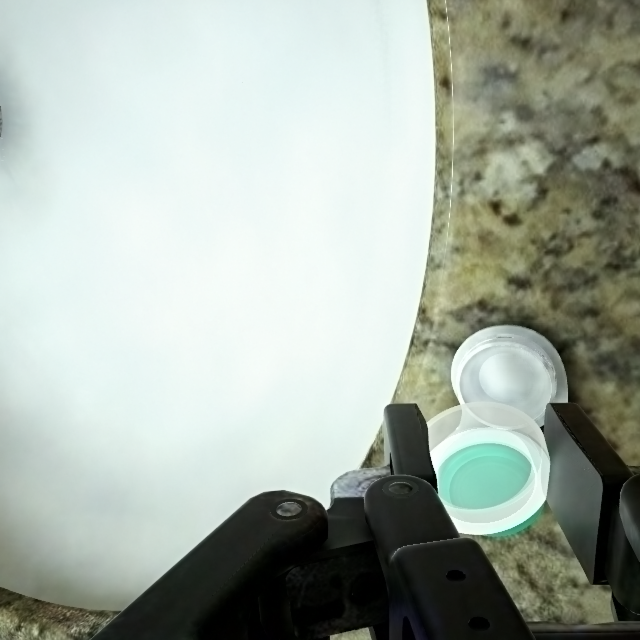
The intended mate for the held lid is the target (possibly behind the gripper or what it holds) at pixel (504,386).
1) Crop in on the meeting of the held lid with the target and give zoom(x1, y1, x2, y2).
zoom(340, 330, 640, 630)
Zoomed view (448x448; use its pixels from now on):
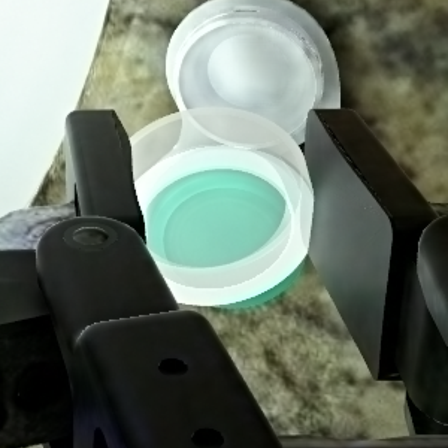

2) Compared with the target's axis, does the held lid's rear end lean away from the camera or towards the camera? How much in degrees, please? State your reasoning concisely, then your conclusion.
Leading end at (204, 193)
10 mm back along its center line: (216, 235)
If it were straight, that would be at (197, 227)
The difference has a component of 4.8 px away from the camera
At about 5.87 px/mm, that's 4.8 / 5.87 = 0.8 mm
Its rear end leans asin(0.8 / 10) = 5° that way, so its leading end points towards the camera
Final answer: Away, 5 degrees

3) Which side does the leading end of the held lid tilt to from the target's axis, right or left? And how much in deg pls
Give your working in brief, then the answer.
Leading end at (204, 193)
10 mm back along its center line: (216, 235)
If it were straight, that would be at (197, 227)
The difference has a component of 20.5 px right
At about 7.09 px/mm, that's 20.5 / 7.09 = 2.9 mm
Its rear end leans asin(2.9 / 10) = 17° that way, so its leading end points left
Final answer: Left, 17 degrees

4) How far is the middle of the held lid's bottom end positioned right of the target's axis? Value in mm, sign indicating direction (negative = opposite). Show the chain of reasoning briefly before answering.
Leading end at (204, 193), target at (246, 84)
Gap along the axis ≈ 42.3 mm
Pushed straight on, it lands at (229, 77)
Its miss has a component of 17.8 px left
Scale that way ≈ 5.54 px/mm
Offset = 17.8 / 5.54 = 3.2 mm
Final answer: -3.2

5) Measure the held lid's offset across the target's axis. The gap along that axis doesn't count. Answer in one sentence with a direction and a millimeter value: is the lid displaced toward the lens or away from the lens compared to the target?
It is displaced 0.7 mm toward the lens.

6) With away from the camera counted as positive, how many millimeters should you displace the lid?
0.7 mm
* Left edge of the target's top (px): (173, 69)
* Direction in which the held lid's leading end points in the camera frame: [0.01, -0.46, 0.89]
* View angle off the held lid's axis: 39 degrees
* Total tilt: 18 degrees
